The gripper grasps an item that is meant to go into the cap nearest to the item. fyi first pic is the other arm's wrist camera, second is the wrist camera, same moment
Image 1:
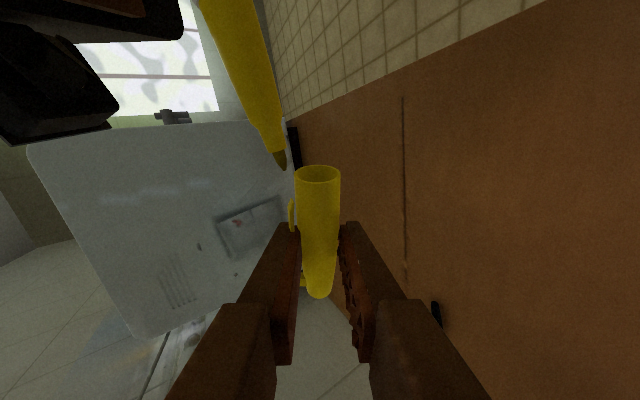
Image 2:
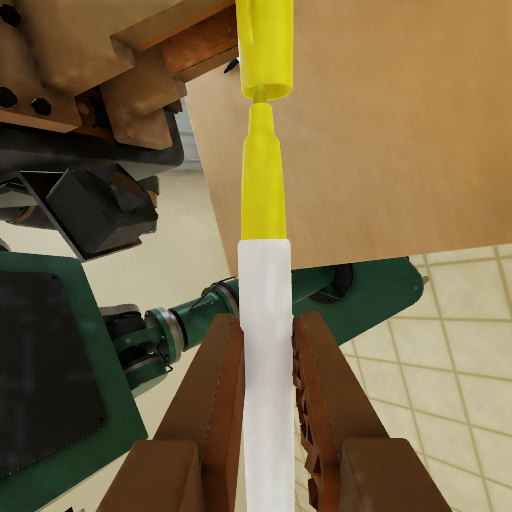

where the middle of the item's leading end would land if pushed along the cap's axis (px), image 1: (285, 172)
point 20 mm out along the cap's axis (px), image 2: (268, 172)
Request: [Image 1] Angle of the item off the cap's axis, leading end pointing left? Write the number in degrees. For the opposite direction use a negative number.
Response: -13
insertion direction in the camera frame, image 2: [-0.04, -0.97, -0.24]
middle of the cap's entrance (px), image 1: (317, 173)
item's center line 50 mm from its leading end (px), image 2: (265, 301)
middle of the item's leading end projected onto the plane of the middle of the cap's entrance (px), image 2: (259, 78)
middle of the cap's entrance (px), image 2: (266, 92)
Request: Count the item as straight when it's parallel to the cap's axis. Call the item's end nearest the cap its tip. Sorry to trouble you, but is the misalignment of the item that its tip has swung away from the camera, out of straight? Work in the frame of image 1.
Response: No
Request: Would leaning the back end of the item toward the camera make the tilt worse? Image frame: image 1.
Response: No
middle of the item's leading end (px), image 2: (259, 82)
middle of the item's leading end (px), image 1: (284, 170)
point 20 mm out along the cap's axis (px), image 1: (315, 92)
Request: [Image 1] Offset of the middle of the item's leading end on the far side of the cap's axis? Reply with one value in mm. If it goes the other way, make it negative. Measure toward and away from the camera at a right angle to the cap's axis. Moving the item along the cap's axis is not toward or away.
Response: 1.6
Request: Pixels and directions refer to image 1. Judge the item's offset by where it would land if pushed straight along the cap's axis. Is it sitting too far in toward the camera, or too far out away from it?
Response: Too far out away from it
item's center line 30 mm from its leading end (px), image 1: (239, 39)
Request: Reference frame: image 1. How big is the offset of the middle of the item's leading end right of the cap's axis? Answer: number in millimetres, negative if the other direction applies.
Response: -9.0
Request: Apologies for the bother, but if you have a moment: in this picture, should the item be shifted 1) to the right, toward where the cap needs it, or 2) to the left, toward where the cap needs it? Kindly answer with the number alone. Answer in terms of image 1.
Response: 1
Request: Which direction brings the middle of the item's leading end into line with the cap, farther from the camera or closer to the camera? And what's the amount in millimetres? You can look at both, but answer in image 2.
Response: farther, 9.0 mm
